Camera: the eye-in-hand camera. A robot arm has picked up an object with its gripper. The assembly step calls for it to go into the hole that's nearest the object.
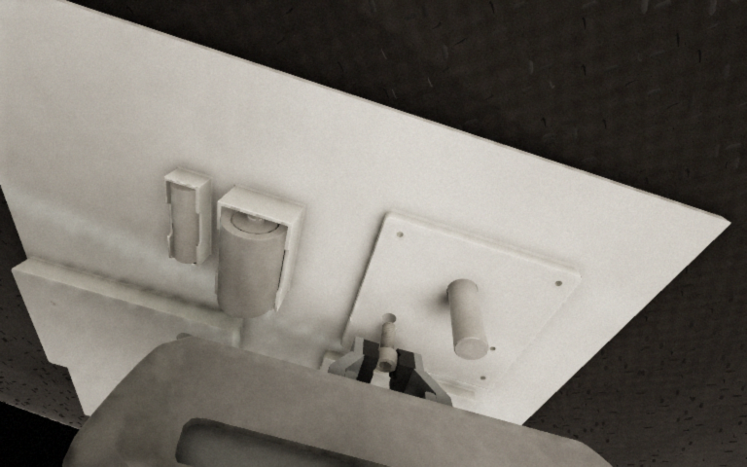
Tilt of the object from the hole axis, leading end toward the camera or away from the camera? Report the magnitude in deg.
2° toward
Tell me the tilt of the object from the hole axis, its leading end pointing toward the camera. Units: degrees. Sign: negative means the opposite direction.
2
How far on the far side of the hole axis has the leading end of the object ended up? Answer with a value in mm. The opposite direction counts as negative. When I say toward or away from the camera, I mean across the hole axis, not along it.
3.9
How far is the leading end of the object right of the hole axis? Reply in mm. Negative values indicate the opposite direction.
0.6
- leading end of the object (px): (389, 326)
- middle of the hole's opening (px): (389, 318)
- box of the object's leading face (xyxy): [382, 321, 395, 330]
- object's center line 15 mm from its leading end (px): (387, 346)
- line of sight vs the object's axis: 49°
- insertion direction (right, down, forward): [0.12, -0.53, 0.84]
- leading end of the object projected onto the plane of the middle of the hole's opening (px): (389, 322)
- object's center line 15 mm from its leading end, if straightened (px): (387, 345)
